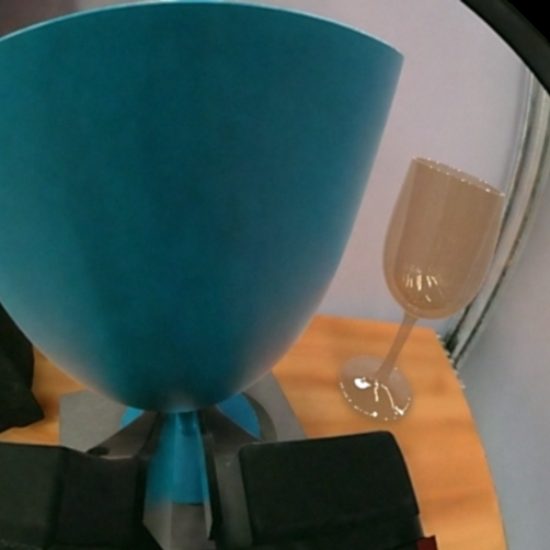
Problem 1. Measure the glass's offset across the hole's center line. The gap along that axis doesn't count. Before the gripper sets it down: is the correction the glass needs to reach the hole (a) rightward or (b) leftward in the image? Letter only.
a

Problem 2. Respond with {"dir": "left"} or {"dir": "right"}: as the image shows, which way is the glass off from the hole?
{"dir": "left"}

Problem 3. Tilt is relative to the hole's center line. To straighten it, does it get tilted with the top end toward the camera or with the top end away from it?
Top away

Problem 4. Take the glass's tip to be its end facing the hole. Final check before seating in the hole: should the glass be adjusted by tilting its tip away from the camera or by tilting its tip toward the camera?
It should be adjusted by tilting its tip 9° toward the camera.

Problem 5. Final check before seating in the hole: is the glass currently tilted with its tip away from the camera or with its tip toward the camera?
It is tilted with its tip 9° away from the camera.
